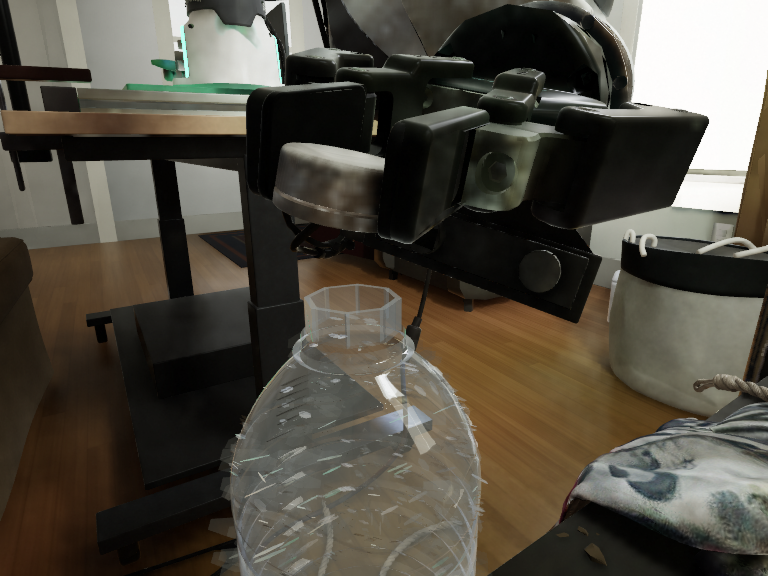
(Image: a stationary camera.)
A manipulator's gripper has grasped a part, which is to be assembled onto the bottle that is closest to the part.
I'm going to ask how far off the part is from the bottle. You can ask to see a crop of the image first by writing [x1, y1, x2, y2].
[130, 100, 440, 410]
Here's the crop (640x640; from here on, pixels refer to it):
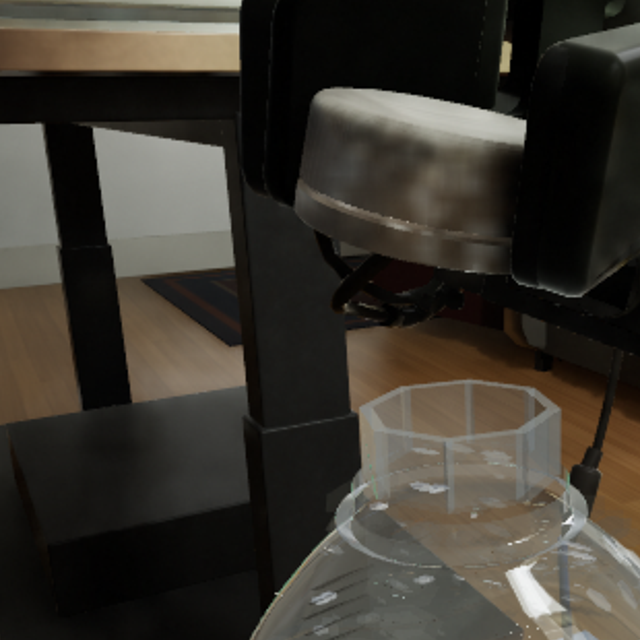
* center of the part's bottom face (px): (433, 231)
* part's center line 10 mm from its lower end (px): (450, 135)
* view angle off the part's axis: 77.2°
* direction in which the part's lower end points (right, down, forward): [-0.21, 0.91, 0.35]

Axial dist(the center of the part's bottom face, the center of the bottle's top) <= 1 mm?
no
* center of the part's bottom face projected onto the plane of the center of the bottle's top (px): (439, 421)
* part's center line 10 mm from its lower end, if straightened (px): (429, 132)

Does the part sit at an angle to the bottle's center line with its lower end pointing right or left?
left

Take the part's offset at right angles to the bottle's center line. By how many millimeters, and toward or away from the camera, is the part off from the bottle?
4.6 mm toward the camera.

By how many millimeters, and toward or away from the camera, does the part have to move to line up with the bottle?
4.6 mm away from the camera.

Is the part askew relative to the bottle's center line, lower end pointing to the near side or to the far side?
far side

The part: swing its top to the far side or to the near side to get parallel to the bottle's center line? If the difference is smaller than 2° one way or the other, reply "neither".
far side

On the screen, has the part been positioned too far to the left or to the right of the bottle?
It has been positioned too far to the left.

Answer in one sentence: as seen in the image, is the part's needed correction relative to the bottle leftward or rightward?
Its needed correction is rightward.
